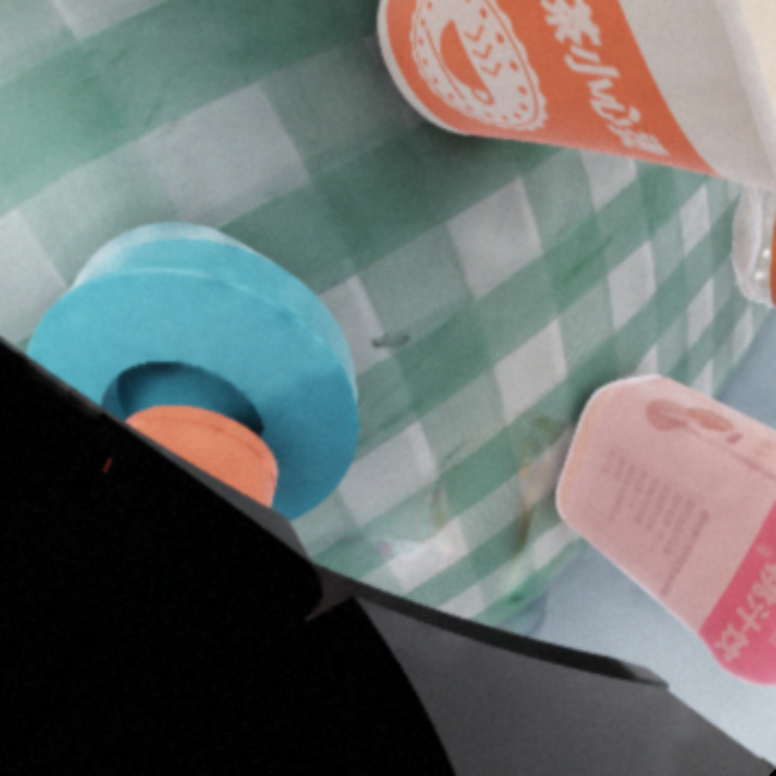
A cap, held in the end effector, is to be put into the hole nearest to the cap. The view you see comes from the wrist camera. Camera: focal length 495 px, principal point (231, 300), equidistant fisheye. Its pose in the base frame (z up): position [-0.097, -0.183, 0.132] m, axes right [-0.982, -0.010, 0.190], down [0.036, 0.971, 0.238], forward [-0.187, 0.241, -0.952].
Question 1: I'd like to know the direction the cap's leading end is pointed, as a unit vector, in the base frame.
[-0.36, -0.31, -0.88]
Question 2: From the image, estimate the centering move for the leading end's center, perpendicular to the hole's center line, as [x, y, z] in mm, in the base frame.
[3.7, -5.3, -0.1]
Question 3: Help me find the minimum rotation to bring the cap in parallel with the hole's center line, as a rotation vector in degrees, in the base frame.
[5, -2, -2]
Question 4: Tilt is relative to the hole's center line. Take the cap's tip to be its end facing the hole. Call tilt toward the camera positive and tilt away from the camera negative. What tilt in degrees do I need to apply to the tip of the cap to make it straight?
-6°
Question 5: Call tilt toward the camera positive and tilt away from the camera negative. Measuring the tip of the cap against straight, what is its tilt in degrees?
+6°
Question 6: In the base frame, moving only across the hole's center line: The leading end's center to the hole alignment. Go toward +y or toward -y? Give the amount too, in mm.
5.3 mm -y
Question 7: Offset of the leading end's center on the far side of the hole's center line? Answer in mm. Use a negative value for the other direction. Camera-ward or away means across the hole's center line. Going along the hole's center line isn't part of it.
+4.1
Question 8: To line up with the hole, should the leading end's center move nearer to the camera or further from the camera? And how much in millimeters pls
4.1 mm nearer
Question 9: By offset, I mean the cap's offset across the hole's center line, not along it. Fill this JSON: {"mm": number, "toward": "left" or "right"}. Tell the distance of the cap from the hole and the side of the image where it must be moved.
{"mm": 5.0, "toward": "left"}
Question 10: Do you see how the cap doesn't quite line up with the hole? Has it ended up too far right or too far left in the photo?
It's ended up too far right.
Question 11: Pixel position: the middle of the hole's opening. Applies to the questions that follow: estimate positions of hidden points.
(179, 431)
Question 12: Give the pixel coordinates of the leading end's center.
(194, 464)
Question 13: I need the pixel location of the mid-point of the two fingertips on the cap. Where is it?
(161, 522)
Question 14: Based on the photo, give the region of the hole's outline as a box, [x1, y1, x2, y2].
[100, 361, 264, 488]
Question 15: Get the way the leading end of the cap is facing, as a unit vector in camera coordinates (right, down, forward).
[0.18, -0.53, 0.83]
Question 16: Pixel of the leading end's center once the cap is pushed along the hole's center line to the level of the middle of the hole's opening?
(198, 452)
